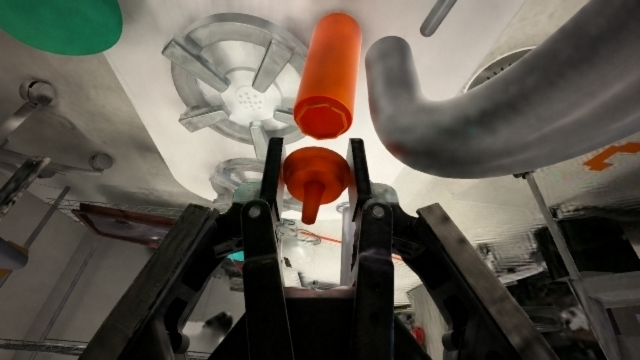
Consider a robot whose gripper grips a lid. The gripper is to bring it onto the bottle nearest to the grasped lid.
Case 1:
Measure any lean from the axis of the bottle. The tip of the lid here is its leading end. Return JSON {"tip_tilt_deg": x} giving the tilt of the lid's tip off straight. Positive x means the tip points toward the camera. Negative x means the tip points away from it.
{"tip_tilt_deg": -10}
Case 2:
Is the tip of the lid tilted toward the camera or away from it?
away
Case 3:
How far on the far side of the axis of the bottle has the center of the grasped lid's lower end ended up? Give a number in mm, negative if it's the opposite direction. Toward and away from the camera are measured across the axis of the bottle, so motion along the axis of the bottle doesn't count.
3
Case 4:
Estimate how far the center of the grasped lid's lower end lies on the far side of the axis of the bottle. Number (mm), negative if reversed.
3
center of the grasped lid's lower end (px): (316, 171)
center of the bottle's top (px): (321, 123)
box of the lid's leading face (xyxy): [282, 145, 350, 192]
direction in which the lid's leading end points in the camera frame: [0.05, -0.73, 0.68]
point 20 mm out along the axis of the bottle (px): (318, 150)
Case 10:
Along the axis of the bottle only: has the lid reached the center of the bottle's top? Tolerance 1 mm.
no
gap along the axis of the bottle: 31 mm
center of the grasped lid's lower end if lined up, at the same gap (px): (316, 168)
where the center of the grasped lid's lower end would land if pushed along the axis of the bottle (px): (321, 127)
